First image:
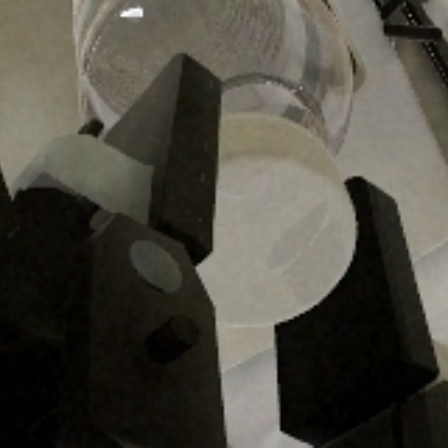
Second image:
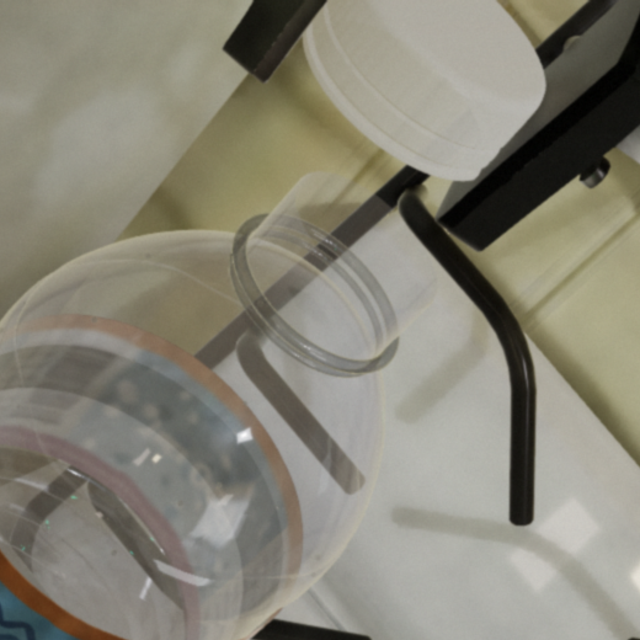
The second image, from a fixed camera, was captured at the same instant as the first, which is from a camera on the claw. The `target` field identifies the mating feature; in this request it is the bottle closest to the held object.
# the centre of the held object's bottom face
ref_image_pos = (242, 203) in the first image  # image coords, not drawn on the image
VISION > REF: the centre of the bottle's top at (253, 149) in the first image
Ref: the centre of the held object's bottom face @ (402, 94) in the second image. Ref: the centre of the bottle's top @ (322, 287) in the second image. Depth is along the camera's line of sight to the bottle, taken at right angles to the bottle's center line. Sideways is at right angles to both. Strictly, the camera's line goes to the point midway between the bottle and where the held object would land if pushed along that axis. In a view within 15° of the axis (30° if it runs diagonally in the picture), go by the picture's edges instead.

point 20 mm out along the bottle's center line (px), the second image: (411, 195)
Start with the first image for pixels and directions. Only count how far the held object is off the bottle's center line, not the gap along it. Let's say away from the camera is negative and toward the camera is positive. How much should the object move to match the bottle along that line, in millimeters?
-8 mm
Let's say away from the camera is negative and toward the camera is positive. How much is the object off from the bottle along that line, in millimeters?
+8 mm
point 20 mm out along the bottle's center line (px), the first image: (282, 194)
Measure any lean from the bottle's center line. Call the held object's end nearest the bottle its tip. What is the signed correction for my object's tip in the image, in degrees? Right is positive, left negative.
-6.2°
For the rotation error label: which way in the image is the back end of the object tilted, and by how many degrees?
Left, 6.2°
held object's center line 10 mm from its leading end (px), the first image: (251, 238)
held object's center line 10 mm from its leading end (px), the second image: (448, 35)
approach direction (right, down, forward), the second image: [-0.67, 0.58, 0.47]
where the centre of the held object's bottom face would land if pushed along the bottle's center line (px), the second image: (262, 250)
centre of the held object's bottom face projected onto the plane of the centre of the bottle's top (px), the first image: (205, 129)
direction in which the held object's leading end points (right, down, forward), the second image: [-0.61, 0.56, 0.56]
